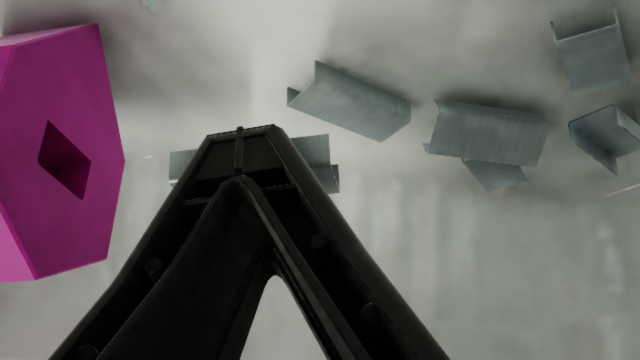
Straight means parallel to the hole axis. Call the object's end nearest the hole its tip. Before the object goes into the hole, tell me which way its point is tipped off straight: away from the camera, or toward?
Toward
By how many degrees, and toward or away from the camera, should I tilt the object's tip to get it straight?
5 degrees, away from the camera.
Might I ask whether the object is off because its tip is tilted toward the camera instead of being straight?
Yes
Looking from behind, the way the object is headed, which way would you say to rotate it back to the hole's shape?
Clockwise.
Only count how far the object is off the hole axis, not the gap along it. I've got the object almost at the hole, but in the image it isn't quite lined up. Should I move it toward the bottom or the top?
top
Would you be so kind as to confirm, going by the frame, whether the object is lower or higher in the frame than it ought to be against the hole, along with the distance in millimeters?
Lower, 5.9 mm
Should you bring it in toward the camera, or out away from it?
Out away from it
